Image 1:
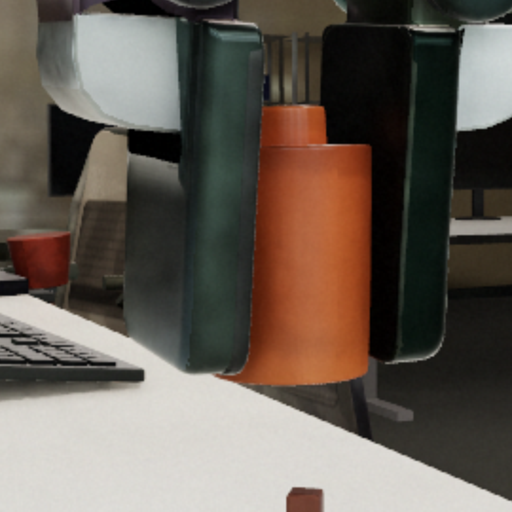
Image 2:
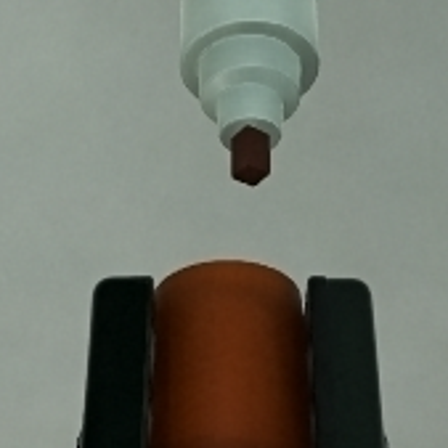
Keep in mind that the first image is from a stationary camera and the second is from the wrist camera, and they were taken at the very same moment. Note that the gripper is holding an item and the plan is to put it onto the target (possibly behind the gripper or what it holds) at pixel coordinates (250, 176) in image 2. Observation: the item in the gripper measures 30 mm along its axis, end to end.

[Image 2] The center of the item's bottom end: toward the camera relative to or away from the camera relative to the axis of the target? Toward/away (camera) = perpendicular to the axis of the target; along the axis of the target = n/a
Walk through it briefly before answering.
Image 2: leading end at (226, 299), target at (250, 176)
Image 1: leading end at (288, 372), target at (305, 490)
Let g be the gap along the axis, d the offset away from image 2's camera, and s the offset to the right in image 2
s ≈ -3.0 mm
In image 2 it looks 14.8 mm out along the axis: 0.8 g + 0.6 d + 0.01 s = 14.8
In image 1 it looks 13.3 mm out along the axis: 0.97 g + 0.22 d - 0.11 s = 13.3
Solving: g = 11.1 mm, d = 9.9 mm
=> away
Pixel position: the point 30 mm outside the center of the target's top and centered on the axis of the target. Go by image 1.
(303, 210)
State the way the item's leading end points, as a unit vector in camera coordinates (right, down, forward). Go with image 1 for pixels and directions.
[0.02, 1.00, 0.05]
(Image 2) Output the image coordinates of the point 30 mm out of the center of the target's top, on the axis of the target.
(254, 403)
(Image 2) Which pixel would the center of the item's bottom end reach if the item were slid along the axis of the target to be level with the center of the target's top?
(226, 223)
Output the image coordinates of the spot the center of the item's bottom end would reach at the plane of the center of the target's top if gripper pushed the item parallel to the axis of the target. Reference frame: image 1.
(288, 468)
